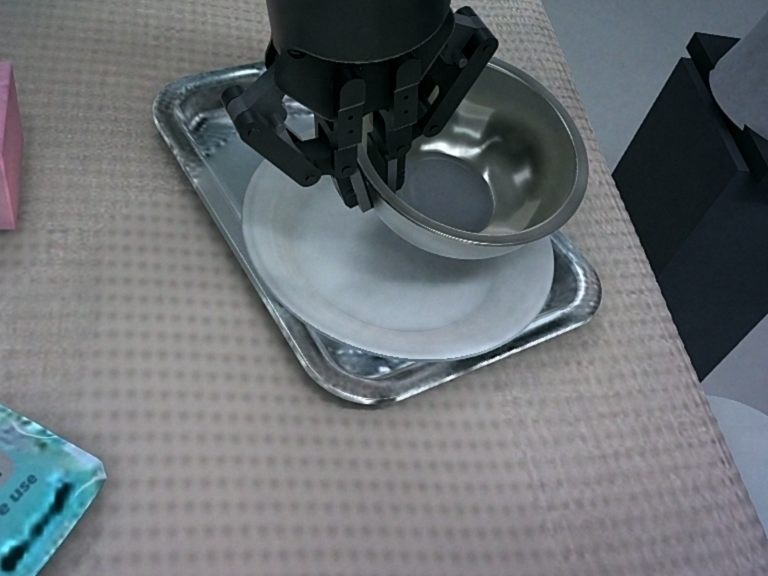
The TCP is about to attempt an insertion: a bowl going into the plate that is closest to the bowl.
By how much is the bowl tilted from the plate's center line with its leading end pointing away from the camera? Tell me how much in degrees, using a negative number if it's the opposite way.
8

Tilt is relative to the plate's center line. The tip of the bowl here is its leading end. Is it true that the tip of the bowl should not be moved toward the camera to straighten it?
No

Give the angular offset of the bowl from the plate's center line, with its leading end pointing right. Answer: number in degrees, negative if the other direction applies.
-3

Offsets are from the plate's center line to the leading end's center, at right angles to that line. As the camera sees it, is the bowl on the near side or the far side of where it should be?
the far side

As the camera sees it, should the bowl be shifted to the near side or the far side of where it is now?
the near side
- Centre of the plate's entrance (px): x=403, y=226
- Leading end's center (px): x=443, y=195
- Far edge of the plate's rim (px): x=438, y=136
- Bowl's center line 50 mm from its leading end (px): x=469, y=142
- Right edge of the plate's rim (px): x=546, y=279
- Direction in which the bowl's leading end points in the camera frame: [-0.22, 0.49, 0.84]
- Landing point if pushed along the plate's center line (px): x=440, y=202
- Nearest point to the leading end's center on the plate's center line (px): x=406, y=219
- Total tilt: 9°
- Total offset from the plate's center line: 33 mm
